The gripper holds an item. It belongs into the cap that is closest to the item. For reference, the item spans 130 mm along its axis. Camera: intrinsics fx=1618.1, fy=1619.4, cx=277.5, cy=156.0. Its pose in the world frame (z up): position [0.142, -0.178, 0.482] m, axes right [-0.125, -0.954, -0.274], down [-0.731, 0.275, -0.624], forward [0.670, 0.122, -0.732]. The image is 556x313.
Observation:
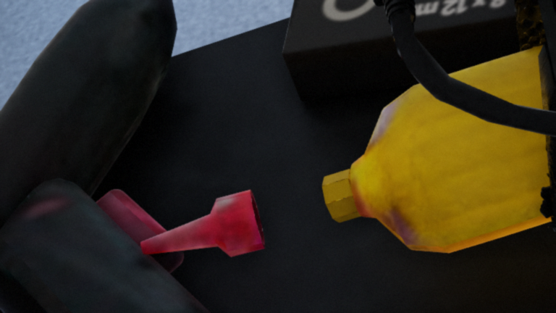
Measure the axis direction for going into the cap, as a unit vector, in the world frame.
[0.00, 1.00, 0.08]
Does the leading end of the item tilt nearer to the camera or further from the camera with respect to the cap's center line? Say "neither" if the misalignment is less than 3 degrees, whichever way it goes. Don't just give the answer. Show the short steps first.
If it were straight, the item would be seen about 88° from end-on
It's seen about 73° from end-on
Its rear end leans 88 - 73 = 15° nearer to the camera, so its leading end points further from the camera
=> Further
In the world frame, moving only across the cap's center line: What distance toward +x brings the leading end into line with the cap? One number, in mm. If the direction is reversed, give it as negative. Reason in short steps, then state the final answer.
Move toward the bottom of the picture ≈ 0.8 mm, along [-0.76, 0.05, -0.64]
Move further from the camera ≈ 1.8 mm, along [0.65, 0.06, -0.76]
x: 0.8 × -0.76 + 1.8 × 0.65 = 0.6 mm
=> 0.6
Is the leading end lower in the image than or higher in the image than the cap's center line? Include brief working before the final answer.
Leading end at (331,199), cap at (257,219)
Gap along the axis ≈ 24.6 mm
Pushed straight in, it lands at (256,216)
Its miss has a component of 2.4 px toward the top of the picture
Scale that way ≈ 3.15 px/mm
Offset = 2.4 / 3.15 = 0.8 mm
=> Higher
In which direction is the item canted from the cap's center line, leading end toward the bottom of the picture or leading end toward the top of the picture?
Down
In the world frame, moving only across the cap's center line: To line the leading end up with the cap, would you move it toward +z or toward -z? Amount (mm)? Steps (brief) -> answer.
Move toward the bottom of the picture ≈ 0.8 mm, along [-0.76, 0.05, -0.64]
Move further from the camera ≈ 1.8 mm, along [0.65, 0.06, -0.76]
z: 0.8 × -0.64 + 1.8 × -0.76 = -1.9 mm
=> -z, 1.9 mm
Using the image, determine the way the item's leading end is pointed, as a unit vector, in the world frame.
[0.12, 0.98, -0.17]
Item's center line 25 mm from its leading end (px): (404,177)
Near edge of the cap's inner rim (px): (255,219)
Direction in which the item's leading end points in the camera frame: [-0.90, 0.29, 0.32]
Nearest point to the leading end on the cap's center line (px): (332,202)
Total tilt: 16 degrees
